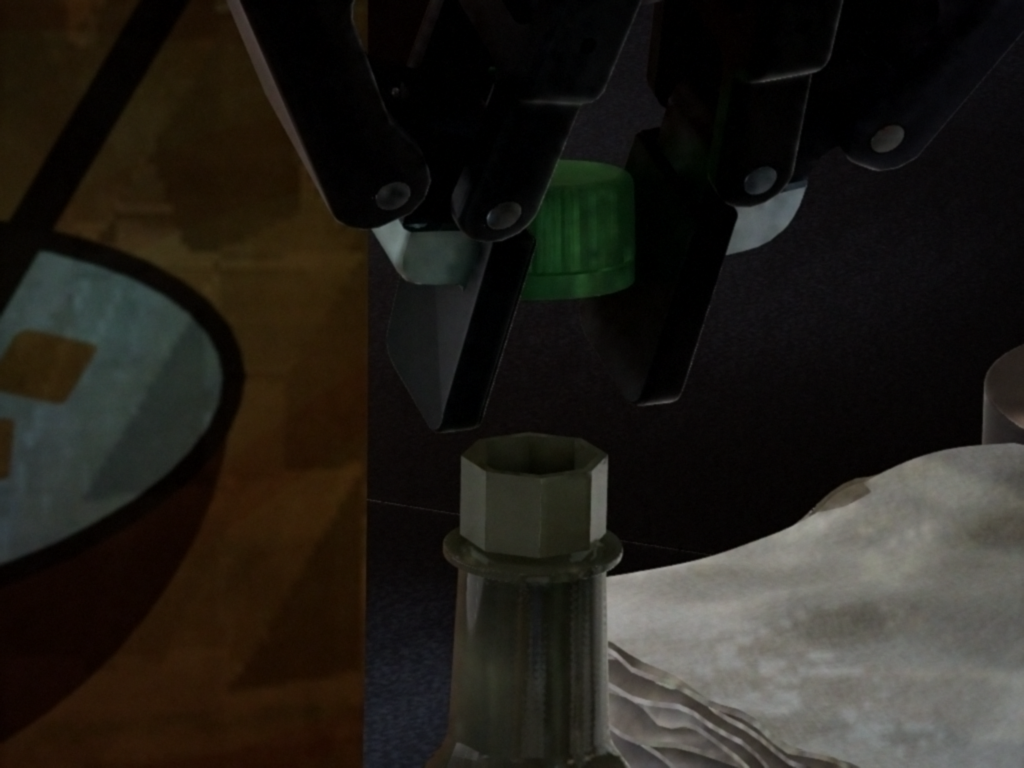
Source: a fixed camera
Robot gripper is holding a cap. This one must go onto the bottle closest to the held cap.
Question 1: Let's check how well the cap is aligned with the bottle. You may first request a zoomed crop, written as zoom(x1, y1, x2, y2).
zoom(270, 120, 730, 580)
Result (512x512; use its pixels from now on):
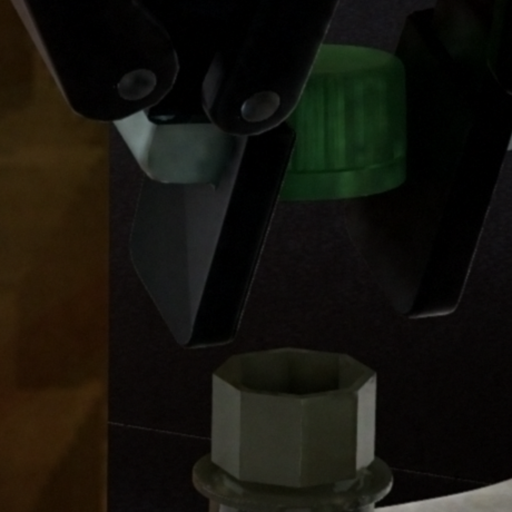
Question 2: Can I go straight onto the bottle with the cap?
No. Swing the cap's upper end 4 degrees to the near side, pivoting on its leading end. Then push it straight on.
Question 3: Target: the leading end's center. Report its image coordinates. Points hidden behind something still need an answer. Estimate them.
(304, 180)
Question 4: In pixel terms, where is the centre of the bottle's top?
(294, 372)
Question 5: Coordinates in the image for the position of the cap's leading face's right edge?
(406, 179)
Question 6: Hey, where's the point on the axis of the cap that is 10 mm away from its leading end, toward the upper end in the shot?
(303, 103)
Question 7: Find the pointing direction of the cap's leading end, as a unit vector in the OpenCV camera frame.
[0.01, 0.97, 0.22]
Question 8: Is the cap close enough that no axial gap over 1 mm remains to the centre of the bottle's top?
No
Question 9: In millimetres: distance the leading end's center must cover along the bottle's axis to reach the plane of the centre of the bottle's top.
26 mm
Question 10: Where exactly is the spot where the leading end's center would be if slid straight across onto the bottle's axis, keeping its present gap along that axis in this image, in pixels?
(298, 181)
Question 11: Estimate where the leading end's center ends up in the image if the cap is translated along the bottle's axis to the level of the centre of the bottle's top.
(300, 371)
